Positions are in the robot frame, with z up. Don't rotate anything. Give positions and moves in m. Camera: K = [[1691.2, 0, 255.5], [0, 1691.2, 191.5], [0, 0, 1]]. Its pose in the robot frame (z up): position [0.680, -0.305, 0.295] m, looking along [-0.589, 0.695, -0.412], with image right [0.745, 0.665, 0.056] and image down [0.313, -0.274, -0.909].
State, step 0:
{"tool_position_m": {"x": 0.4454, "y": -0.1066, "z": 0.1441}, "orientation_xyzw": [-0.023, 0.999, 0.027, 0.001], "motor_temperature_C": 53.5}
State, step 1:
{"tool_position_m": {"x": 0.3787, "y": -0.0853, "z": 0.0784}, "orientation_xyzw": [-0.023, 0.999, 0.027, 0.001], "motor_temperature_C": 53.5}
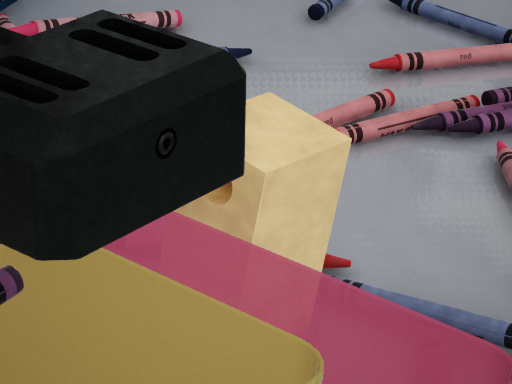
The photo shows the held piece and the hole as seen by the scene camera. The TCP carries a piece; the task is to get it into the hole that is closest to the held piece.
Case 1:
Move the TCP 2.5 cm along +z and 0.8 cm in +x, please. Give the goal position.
{"x": 0.3867, "y": -0.0853, "z": 0.1034}
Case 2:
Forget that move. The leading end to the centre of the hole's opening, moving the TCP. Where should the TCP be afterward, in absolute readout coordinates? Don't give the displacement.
{"x": 0.3784, "y": -0.0074, "z": 0.0827}
